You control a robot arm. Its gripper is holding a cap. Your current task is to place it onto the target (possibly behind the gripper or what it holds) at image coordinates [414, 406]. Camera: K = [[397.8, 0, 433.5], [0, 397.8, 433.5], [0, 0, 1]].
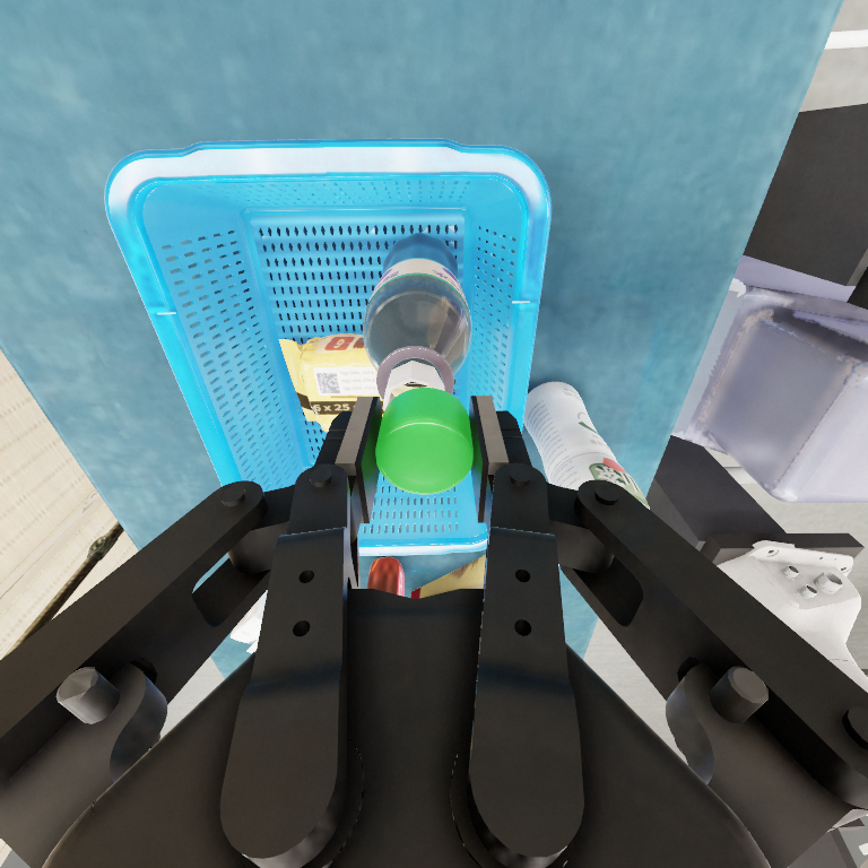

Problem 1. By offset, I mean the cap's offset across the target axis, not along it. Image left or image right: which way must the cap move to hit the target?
Image left
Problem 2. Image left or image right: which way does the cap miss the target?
Image right
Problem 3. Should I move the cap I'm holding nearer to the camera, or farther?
I should move it farther.
